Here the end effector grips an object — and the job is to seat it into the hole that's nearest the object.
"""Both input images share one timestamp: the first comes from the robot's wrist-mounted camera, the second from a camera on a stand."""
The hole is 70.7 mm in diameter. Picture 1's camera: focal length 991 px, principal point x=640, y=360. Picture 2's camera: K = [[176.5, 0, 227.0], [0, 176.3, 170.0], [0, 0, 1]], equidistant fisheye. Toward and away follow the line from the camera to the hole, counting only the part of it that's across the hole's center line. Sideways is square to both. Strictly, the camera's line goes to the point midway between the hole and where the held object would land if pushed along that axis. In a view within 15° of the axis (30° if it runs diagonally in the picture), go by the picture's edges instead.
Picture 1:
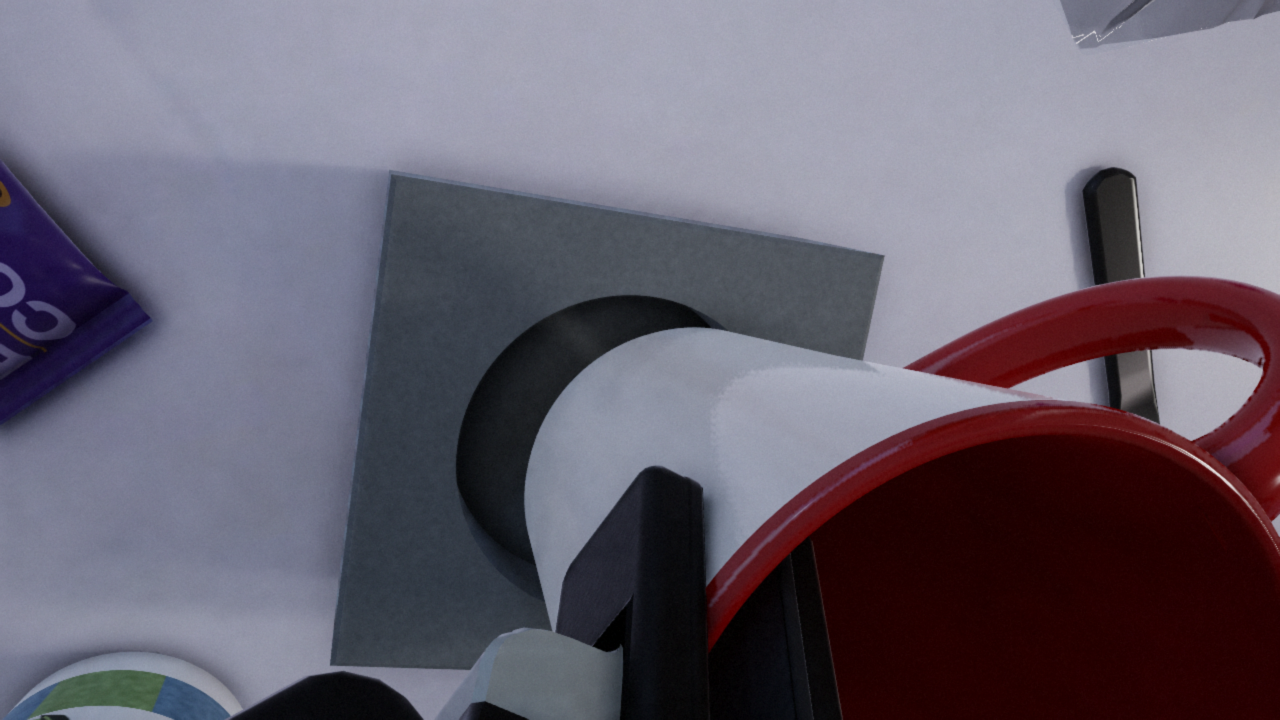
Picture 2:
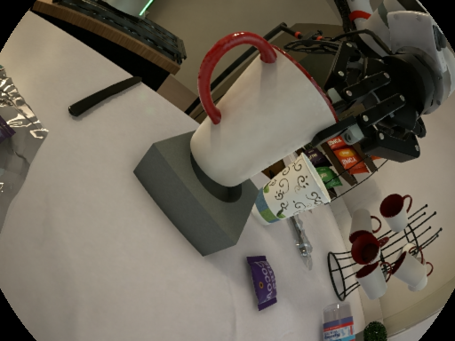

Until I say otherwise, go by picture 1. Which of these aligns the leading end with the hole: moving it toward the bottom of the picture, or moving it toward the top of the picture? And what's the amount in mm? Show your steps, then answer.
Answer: Leading end at x=678, y=481, hole at x=624, y=459
Gap along the axis ≈ 6.1 mm
Pushed straight in, it lands at x=670, y=472
Its miss has a component of 16.2 px toward the bottom of the picture
Scale that way ≈ 4.45 px/mm
Offset = 16.2 / 4.45 = 3.6 mm
So: 3.6 mm up

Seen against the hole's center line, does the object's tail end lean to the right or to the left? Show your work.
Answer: Leading end at x=678, y=481
50 mm back along its center line: x=776, y=576
If it were straight, that would be at x=766, y=578
The difference has a component of 10.8 px to the right
At about 5.78 px/mm, that's 10.8 / 5.78 = 1.9 mm
Its tail end leans asin(1.9 / 50) = 2° that way, so its leading end points to the left
So: Right

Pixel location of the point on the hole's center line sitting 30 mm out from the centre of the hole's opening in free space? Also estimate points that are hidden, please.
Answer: x=662, y=507

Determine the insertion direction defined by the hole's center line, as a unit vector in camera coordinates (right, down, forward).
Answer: [-0.25, -0.20, 0.95]

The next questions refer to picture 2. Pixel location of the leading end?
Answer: x=216, y=158

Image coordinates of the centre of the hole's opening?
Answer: x=218, y=171

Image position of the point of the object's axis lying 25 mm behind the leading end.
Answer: x=234, y=143

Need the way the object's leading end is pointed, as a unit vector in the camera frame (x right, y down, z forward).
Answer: [-0.68, 0.55, 0.48]

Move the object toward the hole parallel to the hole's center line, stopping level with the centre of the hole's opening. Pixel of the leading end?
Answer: x=212, y=162

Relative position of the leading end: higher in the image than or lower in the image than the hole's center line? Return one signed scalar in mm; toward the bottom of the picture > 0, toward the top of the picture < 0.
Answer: -10.8
